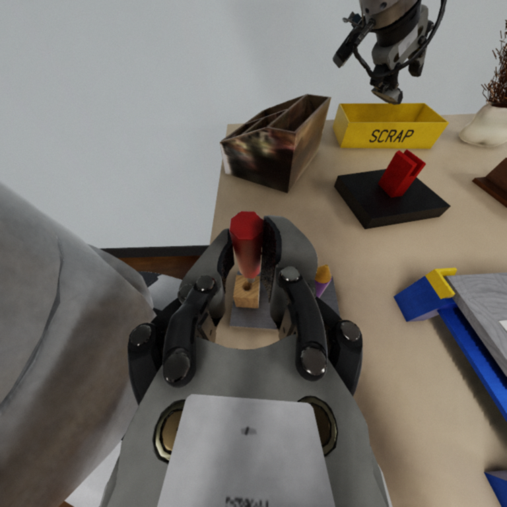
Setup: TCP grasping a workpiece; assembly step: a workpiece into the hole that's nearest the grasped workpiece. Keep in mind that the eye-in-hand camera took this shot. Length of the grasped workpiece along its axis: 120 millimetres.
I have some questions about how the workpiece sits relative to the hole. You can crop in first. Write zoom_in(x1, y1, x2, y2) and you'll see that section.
zoom_in(210, 230, 310, 330)
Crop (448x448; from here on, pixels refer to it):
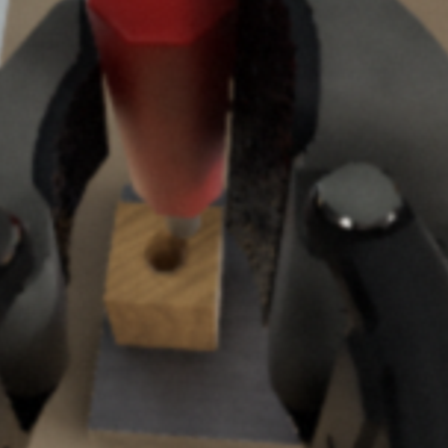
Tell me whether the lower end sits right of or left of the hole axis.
Right
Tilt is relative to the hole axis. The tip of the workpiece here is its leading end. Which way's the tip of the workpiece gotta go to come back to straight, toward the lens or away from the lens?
Toward
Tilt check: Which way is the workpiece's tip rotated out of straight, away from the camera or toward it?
The tip is rotated 13° away from the camera.
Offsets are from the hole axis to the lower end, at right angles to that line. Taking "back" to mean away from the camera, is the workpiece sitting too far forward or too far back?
too far forward
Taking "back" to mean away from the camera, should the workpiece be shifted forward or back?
back
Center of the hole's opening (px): (164, 252)
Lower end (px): (182, 222)
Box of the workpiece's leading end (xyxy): [166, 206, 199, 239]
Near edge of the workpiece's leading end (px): (184, 239)
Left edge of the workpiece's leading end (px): (166, 224)
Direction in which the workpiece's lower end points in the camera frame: [0.01, 0.37, 0.93]
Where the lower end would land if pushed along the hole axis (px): (186, 260)
